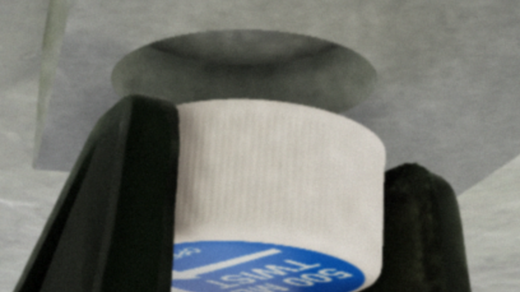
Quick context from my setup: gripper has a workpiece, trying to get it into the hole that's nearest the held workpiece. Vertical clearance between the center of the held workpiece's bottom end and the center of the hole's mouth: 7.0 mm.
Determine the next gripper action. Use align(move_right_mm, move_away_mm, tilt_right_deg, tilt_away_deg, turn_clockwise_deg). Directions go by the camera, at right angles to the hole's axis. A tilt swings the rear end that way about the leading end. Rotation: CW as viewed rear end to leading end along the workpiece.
align(-1.5, -2.8, 3, 2, 0)
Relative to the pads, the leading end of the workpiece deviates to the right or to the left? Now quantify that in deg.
0°
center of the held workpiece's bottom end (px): (256, 148)
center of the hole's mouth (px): (243, 83)
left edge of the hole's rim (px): (111, 83)
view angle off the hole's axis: 69°
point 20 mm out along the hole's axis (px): (243, 252)
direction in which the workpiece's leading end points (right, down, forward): [0.08, -0.89, 0.45]
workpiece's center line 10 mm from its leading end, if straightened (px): (257, 232)
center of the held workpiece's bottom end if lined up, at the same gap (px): (243, 140)
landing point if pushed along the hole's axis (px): (256, 92)
